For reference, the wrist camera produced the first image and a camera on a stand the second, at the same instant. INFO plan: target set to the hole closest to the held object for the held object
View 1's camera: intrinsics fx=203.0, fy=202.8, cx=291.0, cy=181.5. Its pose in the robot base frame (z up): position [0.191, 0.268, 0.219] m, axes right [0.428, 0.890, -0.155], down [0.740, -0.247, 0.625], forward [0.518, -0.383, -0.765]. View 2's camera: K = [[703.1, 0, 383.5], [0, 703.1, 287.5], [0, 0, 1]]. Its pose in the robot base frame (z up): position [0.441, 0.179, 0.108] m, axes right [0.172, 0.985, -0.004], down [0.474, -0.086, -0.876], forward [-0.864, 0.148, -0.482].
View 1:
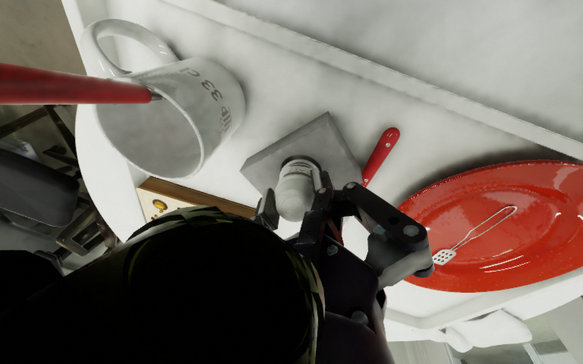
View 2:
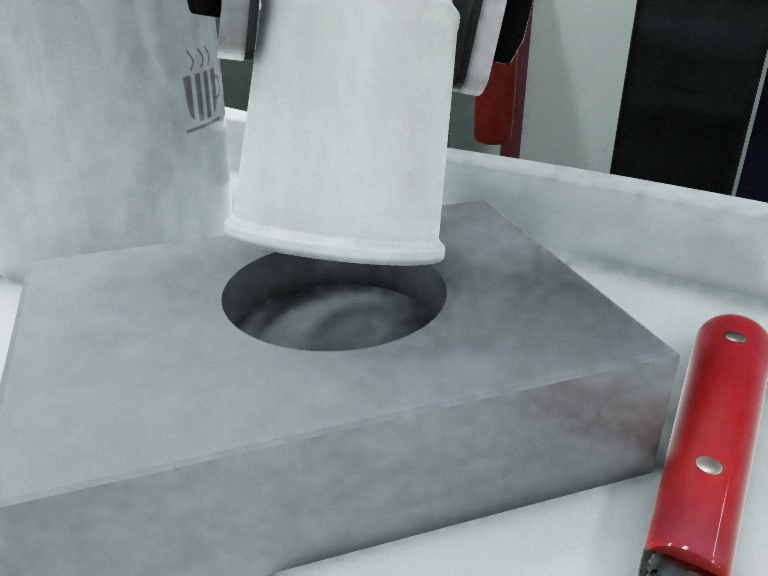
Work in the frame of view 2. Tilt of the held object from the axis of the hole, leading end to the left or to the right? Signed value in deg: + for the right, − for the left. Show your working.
Leading end at (335, 245)
30 mm back along its center line: (351, 98)
If it were straight, that would be at (329, 100)
The difference has a component of 23.3 px to the right
At about 5.15 px/mm, that's 23.3 / 5.15 = 4.5 mm
Its tail end leans asin(4.5 / 30) = 9° that way, so its leading end points to the left
Answer: -9

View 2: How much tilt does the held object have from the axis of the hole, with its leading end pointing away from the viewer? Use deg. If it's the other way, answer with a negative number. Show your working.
If it were straight, the held object would be seen about 65° from end-on
It's seen about 83° from end-on
Its tail end leans 83 - 65 = 18° away from the viewer, so its leading end points toward the viewer
Answer: -18

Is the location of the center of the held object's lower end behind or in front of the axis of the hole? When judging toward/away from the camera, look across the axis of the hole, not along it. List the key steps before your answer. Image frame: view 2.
View 2: leading end at (335, 245), hole at (335, 288)
View 1: leading end at (300, 179), hole at (300, 173)
Let g be the gap along the axis, d the offset away from view 2's camera, and s the offset to the right in view 2
s ≈ 0.4 mm
In view 2 it looks 9.1 mm out along the axis: 0.88 g + 0.48 d = 9.1
In view 1 it looks 6.9 mm out along the axis: 0.6 g - 0.7 d - 0.37 s = 6.9
Solving: g = 10.8 mm, d = -0.8 mm
Answer: in front

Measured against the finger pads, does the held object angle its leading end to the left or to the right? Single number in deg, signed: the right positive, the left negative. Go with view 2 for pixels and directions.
0
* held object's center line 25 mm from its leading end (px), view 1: (298, 187)
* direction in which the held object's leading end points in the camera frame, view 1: [0.11, -0.33, 0.94]
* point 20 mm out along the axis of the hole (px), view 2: (331, 202)
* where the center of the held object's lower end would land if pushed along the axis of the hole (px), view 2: (337, 290)
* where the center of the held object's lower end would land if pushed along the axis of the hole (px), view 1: (301, 173)
